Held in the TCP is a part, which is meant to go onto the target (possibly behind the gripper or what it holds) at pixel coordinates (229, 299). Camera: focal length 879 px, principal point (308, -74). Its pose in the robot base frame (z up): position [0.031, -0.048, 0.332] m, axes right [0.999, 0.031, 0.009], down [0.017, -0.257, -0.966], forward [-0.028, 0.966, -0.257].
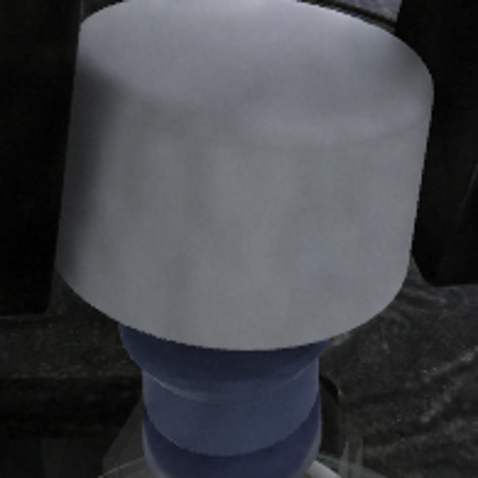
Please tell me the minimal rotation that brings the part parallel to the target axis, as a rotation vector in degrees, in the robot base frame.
[3, -7, 0]
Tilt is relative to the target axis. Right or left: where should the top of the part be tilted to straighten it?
left
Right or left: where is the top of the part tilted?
right
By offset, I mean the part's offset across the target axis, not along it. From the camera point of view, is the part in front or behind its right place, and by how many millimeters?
In front, 2 mm
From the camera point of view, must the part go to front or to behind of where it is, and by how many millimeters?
To behind, 2 mm
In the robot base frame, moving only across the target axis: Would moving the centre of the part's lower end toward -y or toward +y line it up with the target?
+y
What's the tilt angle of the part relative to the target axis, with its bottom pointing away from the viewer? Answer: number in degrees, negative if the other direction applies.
-2
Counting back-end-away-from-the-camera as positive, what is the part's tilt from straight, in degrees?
2 degrees
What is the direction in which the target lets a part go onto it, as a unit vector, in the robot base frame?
[0.00, 0.00, -1.00]
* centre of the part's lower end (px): (231, 230)
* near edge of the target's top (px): (231, 382)
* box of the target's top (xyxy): [117, 234, 338, 382]
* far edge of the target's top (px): (229, 233)
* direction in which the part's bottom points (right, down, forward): [-0.13, 0.97, 0.20]
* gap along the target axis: 9 mm
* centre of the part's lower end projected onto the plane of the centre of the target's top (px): (232, 315)
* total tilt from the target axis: 8 degrees
